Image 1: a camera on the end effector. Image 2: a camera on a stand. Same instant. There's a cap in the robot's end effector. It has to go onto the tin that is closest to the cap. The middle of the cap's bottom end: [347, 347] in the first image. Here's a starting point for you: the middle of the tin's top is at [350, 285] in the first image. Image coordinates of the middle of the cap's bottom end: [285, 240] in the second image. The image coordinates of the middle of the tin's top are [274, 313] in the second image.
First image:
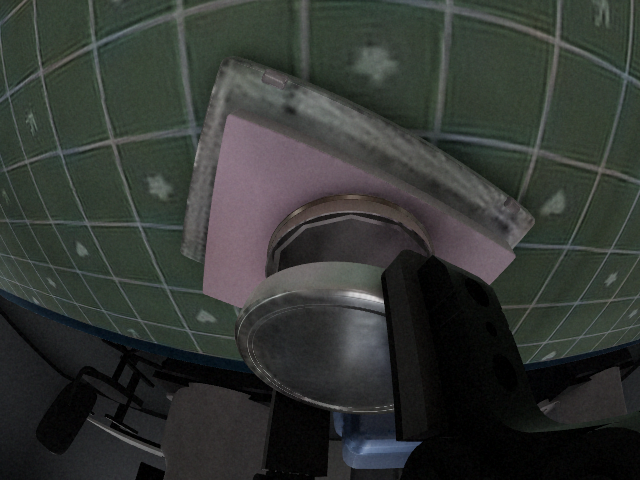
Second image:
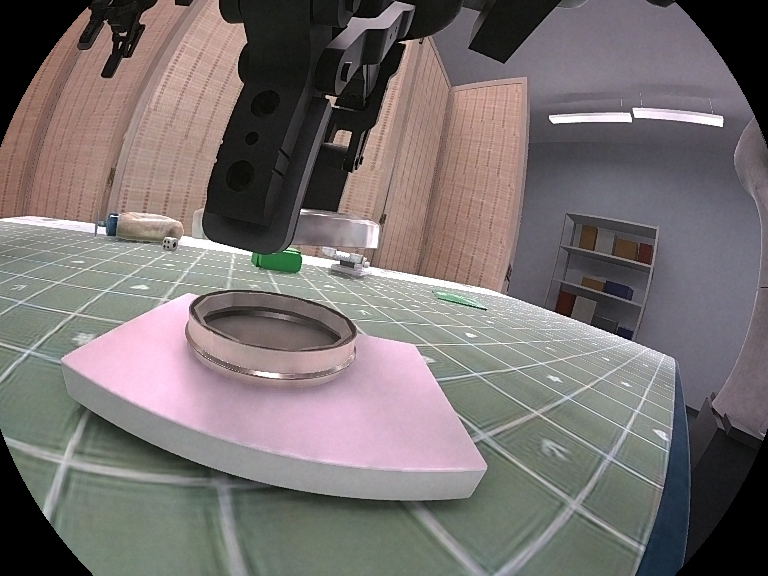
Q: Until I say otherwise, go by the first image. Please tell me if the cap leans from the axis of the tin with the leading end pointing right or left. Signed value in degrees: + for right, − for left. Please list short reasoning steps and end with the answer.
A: Leading end at [347, 347]
10 mm back along its center line: [342, 374]
If it were straight, that would be at [346, 376]
The difference has a component of 4.1 px left
At about 3.53 px/mm, that's 4.1 / 3.53 = 1.2 mm
Its back end leans asin(1.2 / 10) = 7° that way, so its leading end points right
So: 7
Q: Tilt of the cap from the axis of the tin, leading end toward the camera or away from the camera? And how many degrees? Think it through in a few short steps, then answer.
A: Leading end at [347, 347]
10 mm back along its center line: [342, 374]
If it were straight, that would be at [346, 376]
The difference has a component of 0.9 px toward the camera
At about 1.49 px/mm, that's 0.9 / 1.49 = 0.6 mm
Its back end leans asin(0.6 / 10) = 3° that way, so its leading end points away from the camera
So: Away, 3 degrees
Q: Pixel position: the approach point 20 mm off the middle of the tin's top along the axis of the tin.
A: [349, 329]
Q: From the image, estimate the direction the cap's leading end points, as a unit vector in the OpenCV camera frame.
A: [0.21, -0.55, 0.81]
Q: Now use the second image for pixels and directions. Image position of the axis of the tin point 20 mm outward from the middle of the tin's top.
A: [282, 260]
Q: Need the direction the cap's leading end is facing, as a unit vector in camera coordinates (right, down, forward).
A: [-0.10, 0.98, 0.17]
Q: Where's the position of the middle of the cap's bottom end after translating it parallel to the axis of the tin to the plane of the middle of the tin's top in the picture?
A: [273, 312]
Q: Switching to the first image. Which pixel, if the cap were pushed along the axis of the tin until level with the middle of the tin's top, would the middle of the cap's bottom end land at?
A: [349, 284]
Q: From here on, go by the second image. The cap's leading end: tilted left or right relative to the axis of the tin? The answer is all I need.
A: Right
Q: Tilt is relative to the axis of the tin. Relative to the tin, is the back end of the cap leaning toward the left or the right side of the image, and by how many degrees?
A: Toward the left side, 7 degrees
